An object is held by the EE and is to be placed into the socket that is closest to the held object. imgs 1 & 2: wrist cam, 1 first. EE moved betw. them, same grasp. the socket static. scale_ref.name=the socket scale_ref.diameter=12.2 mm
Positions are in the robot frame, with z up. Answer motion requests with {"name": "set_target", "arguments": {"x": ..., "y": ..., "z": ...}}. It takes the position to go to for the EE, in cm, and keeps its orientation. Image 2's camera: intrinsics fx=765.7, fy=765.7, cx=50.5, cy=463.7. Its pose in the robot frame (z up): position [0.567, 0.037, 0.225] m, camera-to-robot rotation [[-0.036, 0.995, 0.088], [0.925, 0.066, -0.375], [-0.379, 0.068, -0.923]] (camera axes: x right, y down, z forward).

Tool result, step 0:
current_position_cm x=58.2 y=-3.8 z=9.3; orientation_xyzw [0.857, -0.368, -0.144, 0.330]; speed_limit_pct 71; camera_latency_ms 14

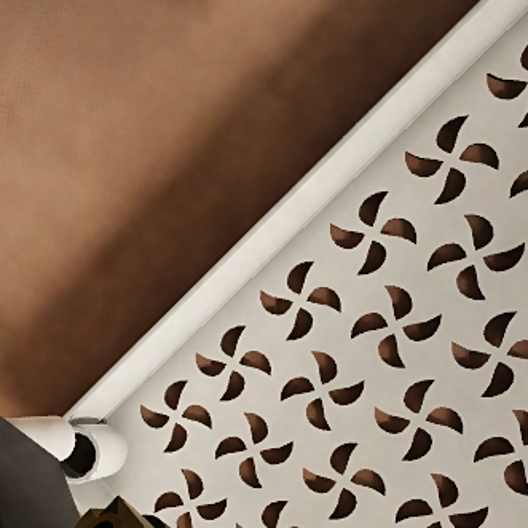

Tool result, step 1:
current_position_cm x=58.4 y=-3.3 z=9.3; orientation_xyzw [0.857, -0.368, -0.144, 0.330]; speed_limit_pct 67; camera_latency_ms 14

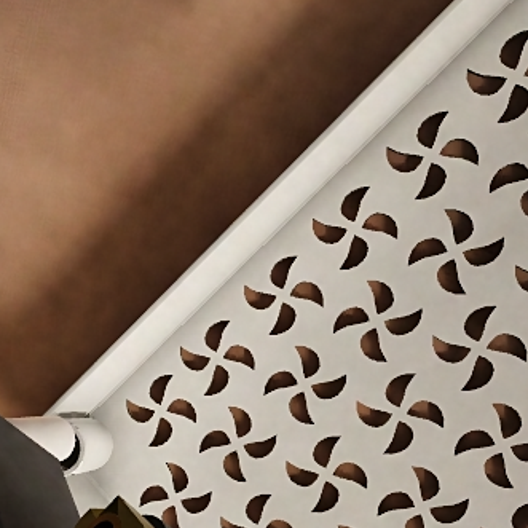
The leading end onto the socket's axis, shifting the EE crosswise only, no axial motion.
{"name": "set_target", "arguments": {"x": 58.7, "y": -3.6, "z": 9.3}}
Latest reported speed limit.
67%
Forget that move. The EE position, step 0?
x=58.2 y=-3.8 z=9.3
